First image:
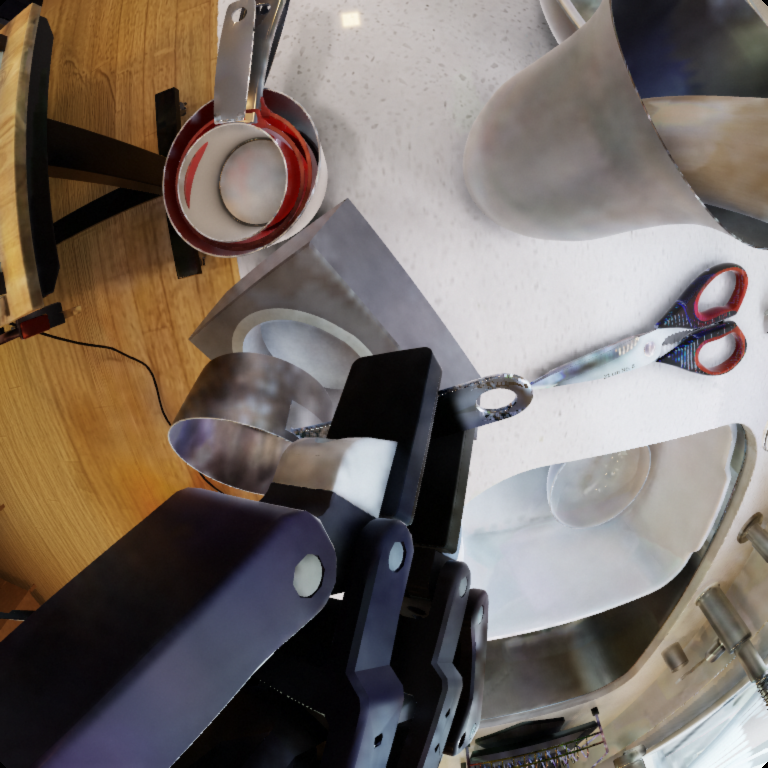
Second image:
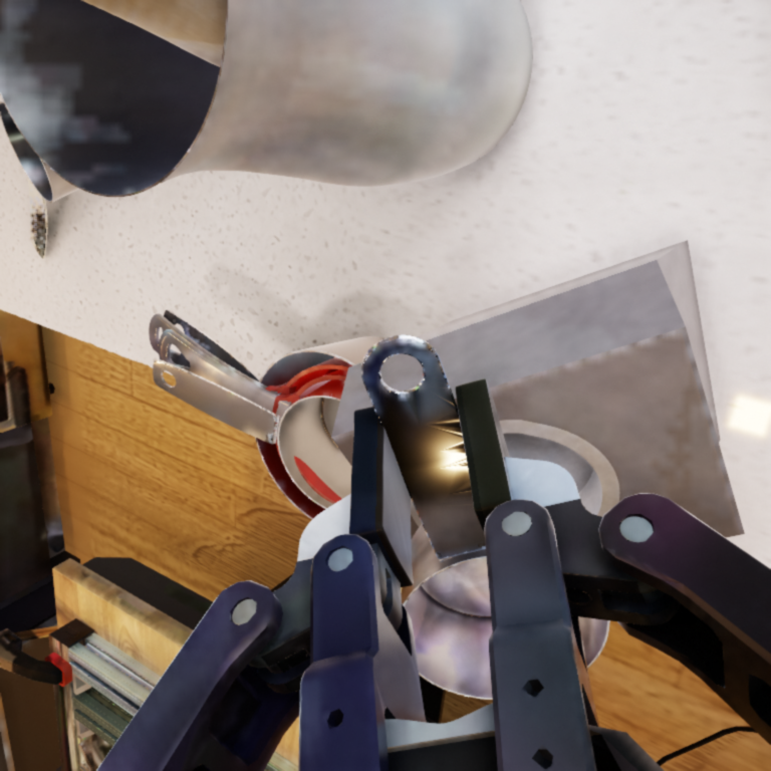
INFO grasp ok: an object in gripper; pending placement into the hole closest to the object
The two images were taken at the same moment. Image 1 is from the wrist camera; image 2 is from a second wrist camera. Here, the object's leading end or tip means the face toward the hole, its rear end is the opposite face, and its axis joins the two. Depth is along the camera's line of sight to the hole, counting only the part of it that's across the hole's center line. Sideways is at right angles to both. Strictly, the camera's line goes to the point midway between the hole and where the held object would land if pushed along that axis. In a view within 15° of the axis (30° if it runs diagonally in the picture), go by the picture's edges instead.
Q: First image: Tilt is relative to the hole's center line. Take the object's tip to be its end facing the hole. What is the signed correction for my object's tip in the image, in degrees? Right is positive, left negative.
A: 9°

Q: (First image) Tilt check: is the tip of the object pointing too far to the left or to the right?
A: left

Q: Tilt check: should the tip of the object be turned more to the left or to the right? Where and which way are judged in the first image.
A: right

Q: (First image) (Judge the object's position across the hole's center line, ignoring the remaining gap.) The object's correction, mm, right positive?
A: 9.3 mm

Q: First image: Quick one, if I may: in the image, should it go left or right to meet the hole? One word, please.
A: right

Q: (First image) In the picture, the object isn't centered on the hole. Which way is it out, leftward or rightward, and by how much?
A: Leftward, 9.3 mm
